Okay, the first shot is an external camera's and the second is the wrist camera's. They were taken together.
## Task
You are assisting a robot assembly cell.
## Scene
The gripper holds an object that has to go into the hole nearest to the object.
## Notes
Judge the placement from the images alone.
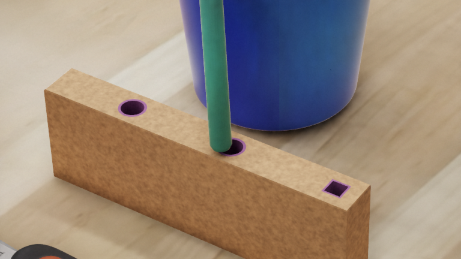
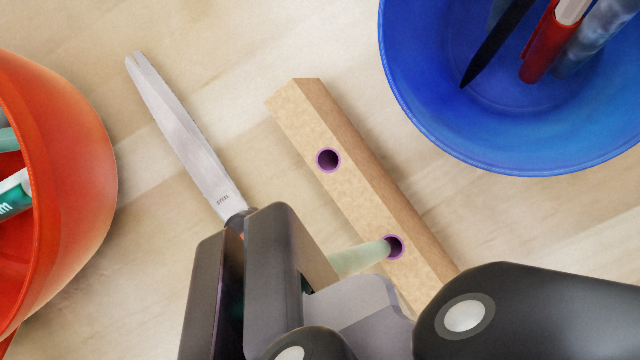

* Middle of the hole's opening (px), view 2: (391, 247)
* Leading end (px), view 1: (221, 148)
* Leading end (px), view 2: (381, 248)
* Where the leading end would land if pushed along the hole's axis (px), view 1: (221, 150)
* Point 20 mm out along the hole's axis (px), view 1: (229, 98)
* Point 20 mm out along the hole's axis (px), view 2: (382, 261)
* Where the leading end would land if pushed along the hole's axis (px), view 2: (381, 248)
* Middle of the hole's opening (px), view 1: (230, 146)
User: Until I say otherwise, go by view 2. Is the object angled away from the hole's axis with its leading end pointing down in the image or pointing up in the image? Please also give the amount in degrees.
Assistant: Down, 12°
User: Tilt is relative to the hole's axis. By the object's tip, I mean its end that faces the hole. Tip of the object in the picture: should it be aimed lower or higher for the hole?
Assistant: higher
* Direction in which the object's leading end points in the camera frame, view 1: [0.06, 0.89, 0.45]
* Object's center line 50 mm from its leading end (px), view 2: (360, 257)
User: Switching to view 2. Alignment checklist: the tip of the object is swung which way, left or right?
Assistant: left
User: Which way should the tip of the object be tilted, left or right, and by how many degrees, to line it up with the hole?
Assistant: Right, 2 degrees
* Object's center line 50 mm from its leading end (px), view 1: (211, 6)
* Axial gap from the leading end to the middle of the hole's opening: 1.0 mm
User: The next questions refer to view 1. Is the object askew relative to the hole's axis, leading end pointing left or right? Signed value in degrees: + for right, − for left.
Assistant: +2
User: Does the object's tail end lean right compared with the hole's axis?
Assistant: No
